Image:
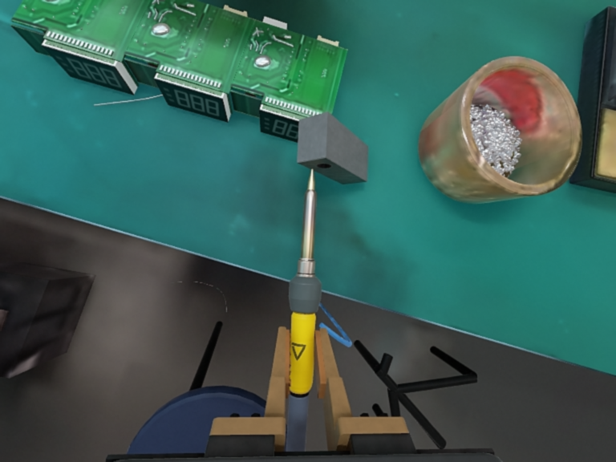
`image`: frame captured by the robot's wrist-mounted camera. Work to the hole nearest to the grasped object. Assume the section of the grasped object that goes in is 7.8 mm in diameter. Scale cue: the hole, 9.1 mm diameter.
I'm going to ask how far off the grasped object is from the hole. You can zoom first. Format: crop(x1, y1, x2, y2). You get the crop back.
crop(260, 120, 360, 220)
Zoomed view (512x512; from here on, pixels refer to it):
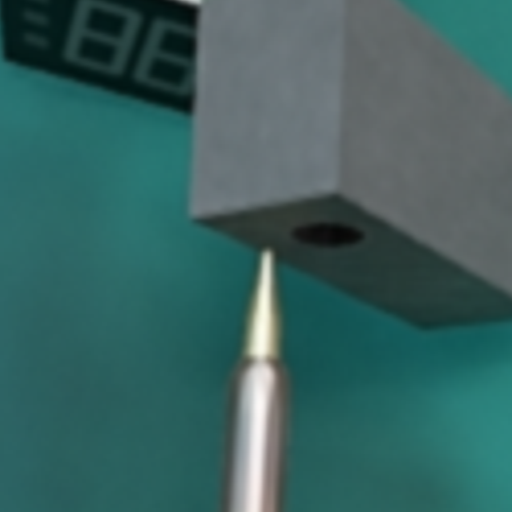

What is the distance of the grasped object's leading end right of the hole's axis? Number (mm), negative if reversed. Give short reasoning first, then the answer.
Leading end at (267, 249), hole at (327, 235)
Gap along the axis ≈ 1.9 mm
Pushed straight in, it lands at (268, 234)
Its miss has a component of 58.9 px left
Scale that way ≈ 8.18 px/mm
Offset = 58.9 / 8.18 = 7.2 mm
=> -7.2
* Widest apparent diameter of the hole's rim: 75 px
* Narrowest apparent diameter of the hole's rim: 23 px
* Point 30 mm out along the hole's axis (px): (317, 481)
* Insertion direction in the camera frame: [0.04, -1.00, 0.07]
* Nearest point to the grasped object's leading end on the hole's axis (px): (326, 250)
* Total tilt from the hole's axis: 1°
